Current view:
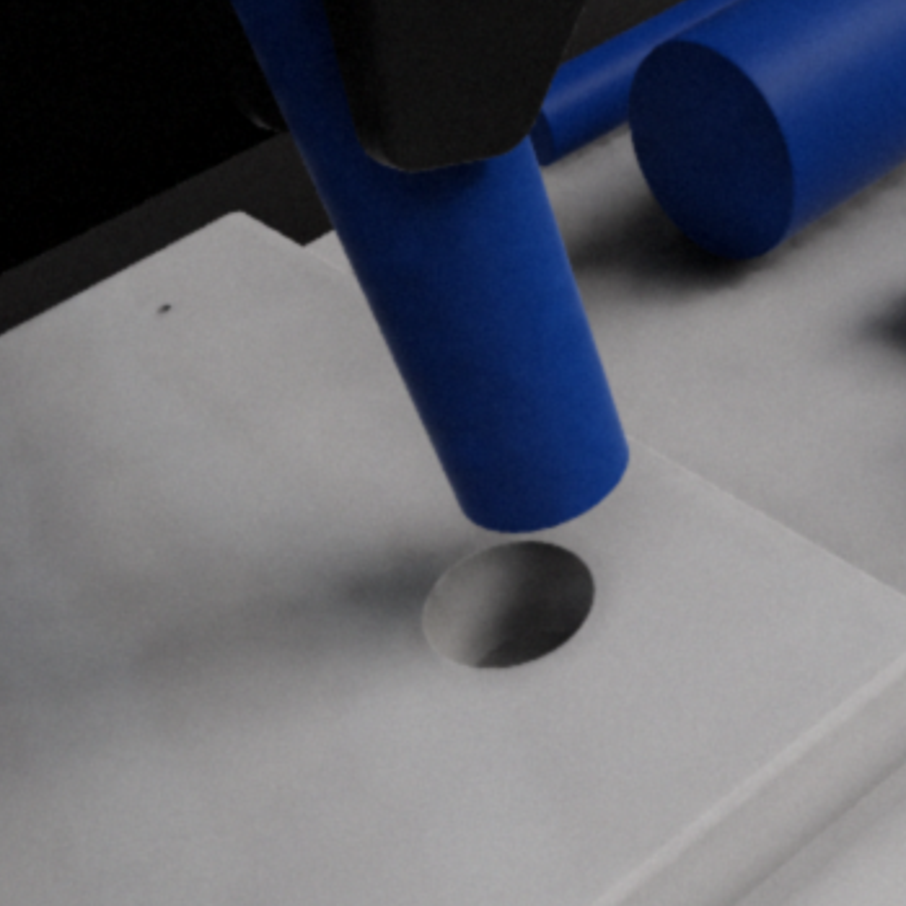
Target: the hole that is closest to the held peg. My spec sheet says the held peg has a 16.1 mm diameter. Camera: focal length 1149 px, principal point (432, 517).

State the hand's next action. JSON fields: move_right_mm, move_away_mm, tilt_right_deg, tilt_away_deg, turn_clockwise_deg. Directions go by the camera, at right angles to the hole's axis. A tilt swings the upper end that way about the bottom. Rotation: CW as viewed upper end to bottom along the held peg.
{"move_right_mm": -6.7, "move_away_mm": -1.2, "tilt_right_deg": 4, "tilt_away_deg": -2, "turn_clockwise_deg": 0}
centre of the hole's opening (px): (506, 600)
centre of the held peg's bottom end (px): (543, 475)
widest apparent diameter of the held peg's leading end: 178 px
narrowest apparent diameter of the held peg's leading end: 105 px
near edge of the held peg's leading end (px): (561, 528)
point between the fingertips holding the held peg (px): (396, 141)
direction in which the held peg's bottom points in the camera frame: [0.35, 0.73, 0.59]
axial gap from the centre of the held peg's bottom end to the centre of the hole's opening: 12.5 mm
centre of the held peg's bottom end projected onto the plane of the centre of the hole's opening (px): (570, 572)
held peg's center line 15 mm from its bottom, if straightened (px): (504, 338)
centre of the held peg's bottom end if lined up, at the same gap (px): (474, 505)
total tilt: 5°
